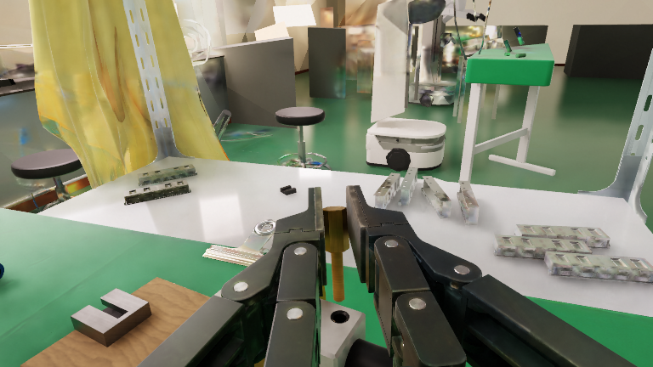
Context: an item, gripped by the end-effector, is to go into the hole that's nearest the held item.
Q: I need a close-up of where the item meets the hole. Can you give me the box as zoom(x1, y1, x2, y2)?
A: zoom(290, 230, 410, 350)
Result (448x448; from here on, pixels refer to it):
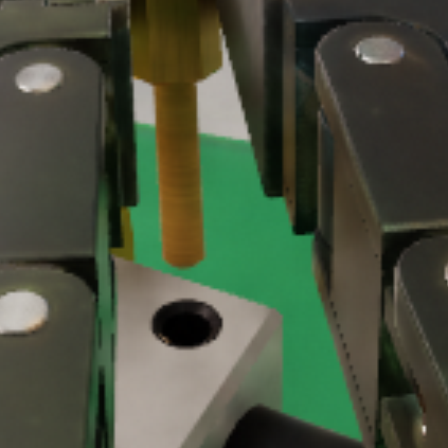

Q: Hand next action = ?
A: Tilt the item's back end 15.0° closer to the camera, pivoting on its lower end. Move the item 9.2 mm closer to the camera. Then push it straight in.

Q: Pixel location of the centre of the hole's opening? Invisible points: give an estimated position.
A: (186, 323)

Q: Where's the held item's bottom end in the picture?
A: (184, 262)

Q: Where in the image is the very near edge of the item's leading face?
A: (184, 271)

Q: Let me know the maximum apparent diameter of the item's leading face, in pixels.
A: 43 px

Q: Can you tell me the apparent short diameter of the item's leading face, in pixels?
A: 18 px

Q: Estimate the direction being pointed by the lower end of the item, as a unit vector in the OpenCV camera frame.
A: [0.05, 0.99, 0.12]

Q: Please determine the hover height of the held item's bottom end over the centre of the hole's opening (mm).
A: 1.0 mm

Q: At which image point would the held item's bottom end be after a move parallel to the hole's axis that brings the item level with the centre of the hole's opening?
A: (184, 269)

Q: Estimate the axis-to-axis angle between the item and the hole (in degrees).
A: 15.1°
